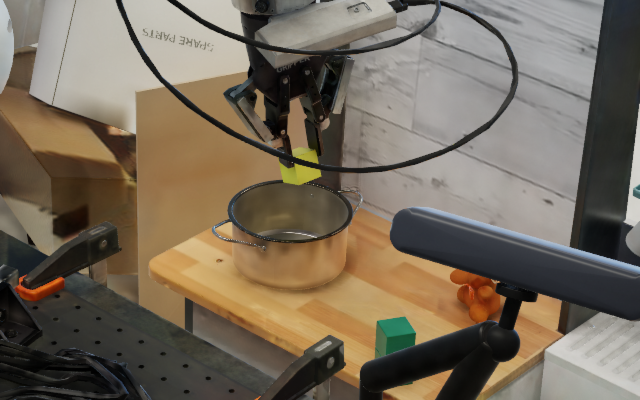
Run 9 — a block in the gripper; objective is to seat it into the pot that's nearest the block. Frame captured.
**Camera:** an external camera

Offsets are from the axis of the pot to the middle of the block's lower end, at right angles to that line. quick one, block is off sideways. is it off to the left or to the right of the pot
to the right
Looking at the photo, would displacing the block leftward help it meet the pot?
Yes
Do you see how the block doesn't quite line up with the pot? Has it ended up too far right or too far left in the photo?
It's ended up too far right.
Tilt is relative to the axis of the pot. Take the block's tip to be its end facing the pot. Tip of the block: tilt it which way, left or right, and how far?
14° to the left
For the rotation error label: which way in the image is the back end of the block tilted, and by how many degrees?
Left, 14°
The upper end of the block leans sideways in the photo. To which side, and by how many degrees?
Left, 14°
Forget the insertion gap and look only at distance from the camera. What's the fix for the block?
Move it toward the camera.
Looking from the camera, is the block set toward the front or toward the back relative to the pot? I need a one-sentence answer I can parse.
It is set toward the back.
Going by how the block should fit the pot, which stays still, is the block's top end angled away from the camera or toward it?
The top end is angled 14 degrees away from the camera.
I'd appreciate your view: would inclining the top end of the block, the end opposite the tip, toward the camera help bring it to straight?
Yes
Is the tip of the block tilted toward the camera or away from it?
toward
